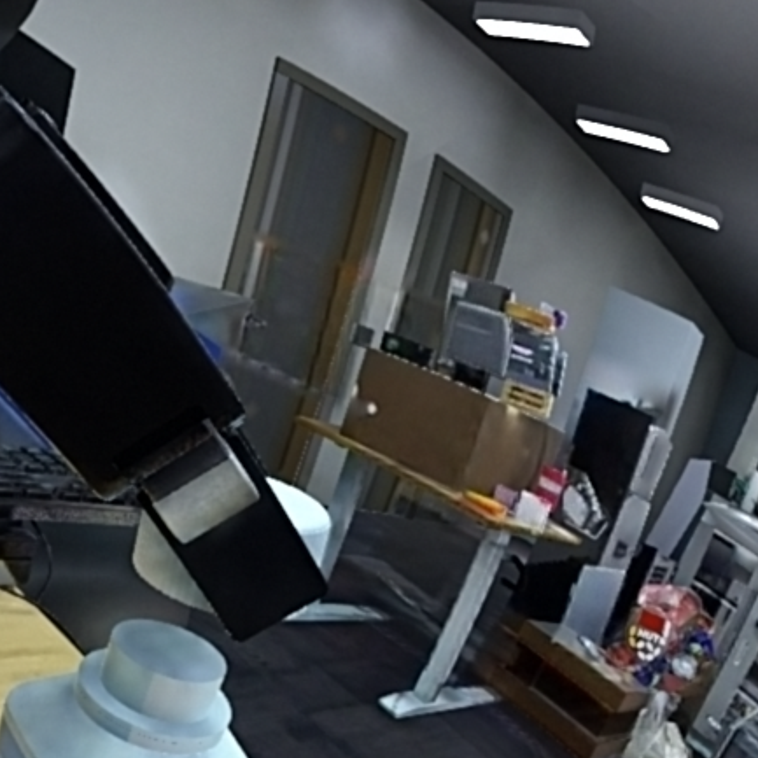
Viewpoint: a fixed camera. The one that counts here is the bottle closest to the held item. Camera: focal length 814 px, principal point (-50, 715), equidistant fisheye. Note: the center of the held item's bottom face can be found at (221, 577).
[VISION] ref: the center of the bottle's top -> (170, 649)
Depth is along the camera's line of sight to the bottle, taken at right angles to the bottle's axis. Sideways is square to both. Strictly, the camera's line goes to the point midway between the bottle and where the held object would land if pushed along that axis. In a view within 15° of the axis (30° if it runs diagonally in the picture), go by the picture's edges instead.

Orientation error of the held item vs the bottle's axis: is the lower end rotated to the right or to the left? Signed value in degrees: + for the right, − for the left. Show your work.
Lower end at (221, 577)
10 mm back along its center line: (231, 536)
If it were straight, that would be at (235, 537)
The difference has a component of 4.0 px to the left
At about 4.58 px/mm, that's 4.0 / 4.58 = 0.9 mm
Its top leans asin(0.9 / 10) = 5° that way, so its lower end points to the right
So: 5
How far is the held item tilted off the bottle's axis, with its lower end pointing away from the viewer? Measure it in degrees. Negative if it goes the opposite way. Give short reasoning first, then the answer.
Lower end at (221, 577)
10 mm back along its center line: (231, 536)
If it were straight, that would be at (235, 537)
The difference has a component of 0.6 px toward the viewer
At about 1.26 px/mm, that's 0.6 / 1.26 = 0.5 mm
Its top leans asin(0.5 / 10) = 3° that way, so its lower end points away from the viewer
So: 3
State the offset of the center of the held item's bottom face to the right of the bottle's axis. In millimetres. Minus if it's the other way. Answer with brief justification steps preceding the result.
Lower end at (221, 577), bottle at (170, 649)
Gap along the axis ≈ 20.3 mm
Pushed straight on, it lands at (193, 655)
Its miss has a component of 24.3 px to the right
Scale that way ≈ 4.28 px/mm
Offset = 24.3 / 4.28 = 5.7 mm
So: 5.7
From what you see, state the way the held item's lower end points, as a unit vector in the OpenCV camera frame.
[-0.08, 0.82, 0.57]
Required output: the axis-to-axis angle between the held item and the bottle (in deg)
6
